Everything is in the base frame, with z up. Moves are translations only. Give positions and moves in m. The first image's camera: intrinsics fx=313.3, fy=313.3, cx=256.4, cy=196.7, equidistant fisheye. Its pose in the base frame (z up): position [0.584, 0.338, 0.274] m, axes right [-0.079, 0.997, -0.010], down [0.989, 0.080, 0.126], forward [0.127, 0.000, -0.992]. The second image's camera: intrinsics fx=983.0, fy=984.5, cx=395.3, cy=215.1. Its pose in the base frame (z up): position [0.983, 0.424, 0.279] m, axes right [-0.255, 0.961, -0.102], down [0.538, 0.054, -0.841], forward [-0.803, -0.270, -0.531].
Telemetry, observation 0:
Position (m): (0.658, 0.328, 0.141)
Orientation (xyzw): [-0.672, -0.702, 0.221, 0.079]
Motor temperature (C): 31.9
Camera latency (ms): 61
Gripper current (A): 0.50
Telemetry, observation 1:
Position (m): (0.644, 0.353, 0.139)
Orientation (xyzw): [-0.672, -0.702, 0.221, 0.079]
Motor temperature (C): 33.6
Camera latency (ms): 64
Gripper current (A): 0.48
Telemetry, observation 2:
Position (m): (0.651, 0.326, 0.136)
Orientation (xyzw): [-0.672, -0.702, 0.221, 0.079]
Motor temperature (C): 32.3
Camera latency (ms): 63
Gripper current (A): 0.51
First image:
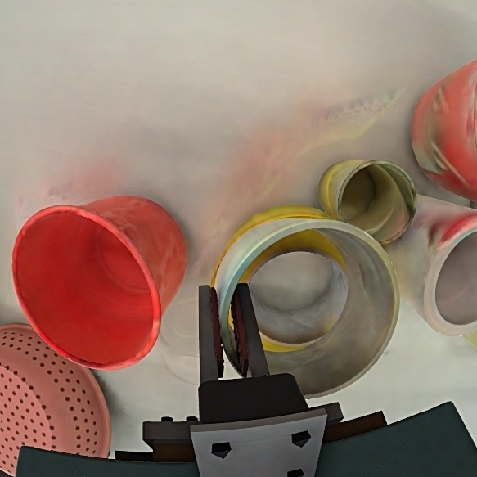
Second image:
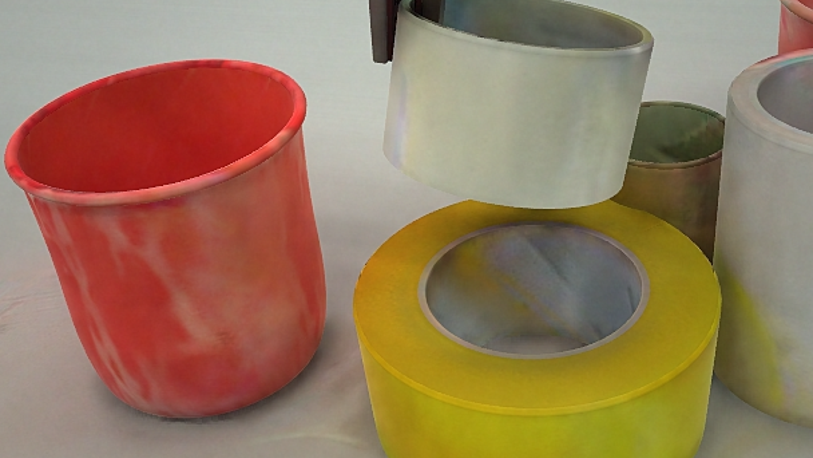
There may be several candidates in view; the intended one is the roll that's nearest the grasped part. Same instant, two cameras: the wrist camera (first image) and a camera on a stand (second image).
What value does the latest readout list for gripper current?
0.51 A

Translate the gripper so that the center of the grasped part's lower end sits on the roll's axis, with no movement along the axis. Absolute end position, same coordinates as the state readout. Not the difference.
(0.676, 0.340, 0.136)

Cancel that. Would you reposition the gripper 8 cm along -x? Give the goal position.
(0.571, 0.326, 0.136)

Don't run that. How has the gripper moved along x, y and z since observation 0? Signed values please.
(-0.007, -0.002, -0.005)
